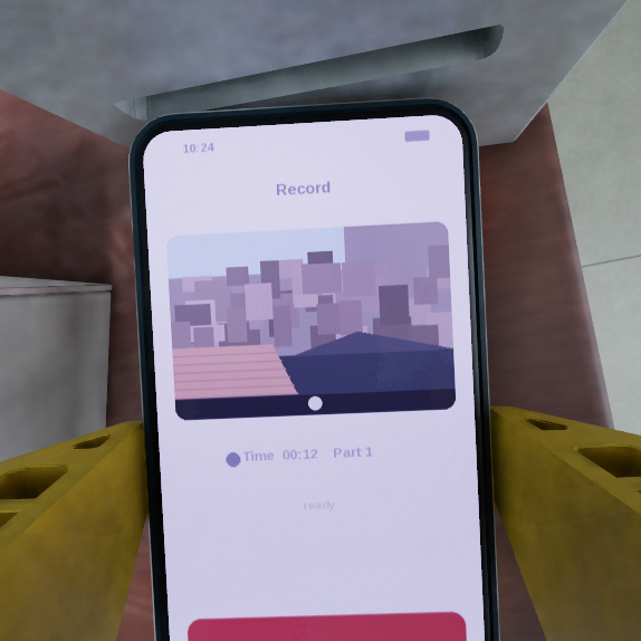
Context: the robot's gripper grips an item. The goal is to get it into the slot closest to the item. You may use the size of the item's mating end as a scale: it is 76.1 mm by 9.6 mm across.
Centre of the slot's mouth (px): (288, 82)
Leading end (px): (299, 109)
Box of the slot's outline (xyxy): [109, 22, 508, 122]
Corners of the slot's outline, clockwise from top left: (109, 103), (508, 22), (494, 57), (140, 122)
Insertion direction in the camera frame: [-0.05, -1.00, -0.01]
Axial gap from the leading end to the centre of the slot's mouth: 2 mm
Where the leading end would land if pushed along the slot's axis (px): (299, 101)

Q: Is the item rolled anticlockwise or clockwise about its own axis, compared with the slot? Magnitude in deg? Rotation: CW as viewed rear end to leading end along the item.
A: Clockwise, 14°

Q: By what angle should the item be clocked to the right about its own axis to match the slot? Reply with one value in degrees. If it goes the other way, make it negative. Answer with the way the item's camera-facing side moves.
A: -14

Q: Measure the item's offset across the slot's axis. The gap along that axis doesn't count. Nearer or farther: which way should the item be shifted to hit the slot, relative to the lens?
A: Nearer

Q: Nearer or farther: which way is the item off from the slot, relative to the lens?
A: Farther

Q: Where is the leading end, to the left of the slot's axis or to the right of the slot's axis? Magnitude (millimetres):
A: Right, 2 mm

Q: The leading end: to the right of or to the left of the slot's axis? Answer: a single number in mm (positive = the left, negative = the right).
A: -2
